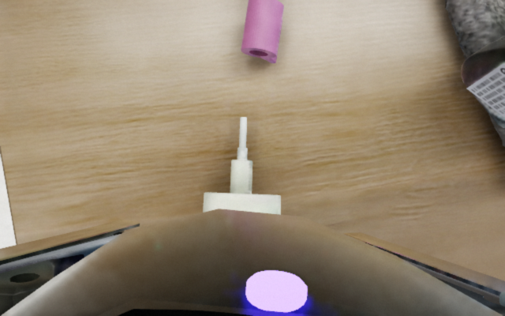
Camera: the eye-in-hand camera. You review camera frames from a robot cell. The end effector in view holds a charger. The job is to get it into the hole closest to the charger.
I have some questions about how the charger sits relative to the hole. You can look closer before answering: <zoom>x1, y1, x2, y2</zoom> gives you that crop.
<zoom>160, 10, 350, 200</zoom>
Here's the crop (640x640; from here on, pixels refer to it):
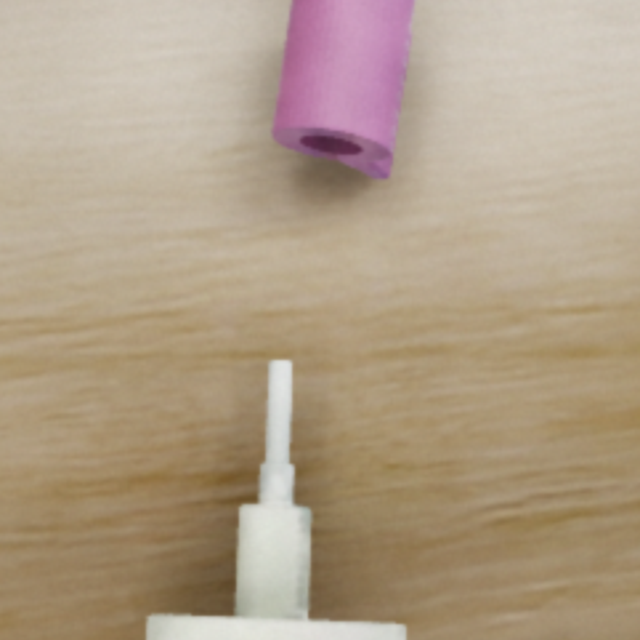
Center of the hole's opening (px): [331, 145]
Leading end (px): [280, 363]
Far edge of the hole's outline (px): [329, 153]
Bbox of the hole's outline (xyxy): [299, 135, 363, 154]
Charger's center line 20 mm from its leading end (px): [275, 486]
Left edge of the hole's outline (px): [298, 139]
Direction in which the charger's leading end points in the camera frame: [0.03, -0.98, 0.20]
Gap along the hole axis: 0.0355 m
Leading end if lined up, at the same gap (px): [297, 366]
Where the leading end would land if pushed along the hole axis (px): [315, 138]
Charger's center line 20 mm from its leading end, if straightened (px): [261, 487]
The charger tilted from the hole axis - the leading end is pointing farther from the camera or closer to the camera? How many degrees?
15° farther
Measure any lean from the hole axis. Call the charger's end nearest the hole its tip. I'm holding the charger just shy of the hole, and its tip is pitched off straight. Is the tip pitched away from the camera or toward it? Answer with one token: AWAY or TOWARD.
AWAY
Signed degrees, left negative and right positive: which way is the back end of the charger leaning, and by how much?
+6°
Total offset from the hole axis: 0.0035 m
